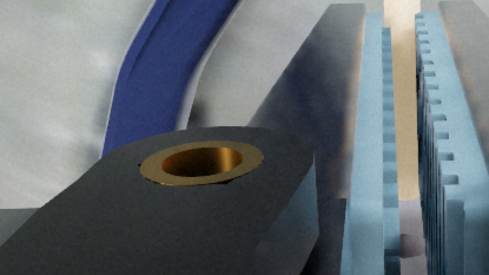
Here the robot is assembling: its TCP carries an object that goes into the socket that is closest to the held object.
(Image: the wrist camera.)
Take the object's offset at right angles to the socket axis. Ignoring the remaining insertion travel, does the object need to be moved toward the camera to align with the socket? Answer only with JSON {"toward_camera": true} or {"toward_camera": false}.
{"toward_camera": true}
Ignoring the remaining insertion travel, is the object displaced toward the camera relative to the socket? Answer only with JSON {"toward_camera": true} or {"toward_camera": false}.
{"toward_camera": false}
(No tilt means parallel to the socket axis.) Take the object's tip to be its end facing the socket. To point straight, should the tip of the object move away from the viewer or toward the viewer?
away
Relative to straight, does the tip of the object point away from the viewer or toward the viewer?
toward
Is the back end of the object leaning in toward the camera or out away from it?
away
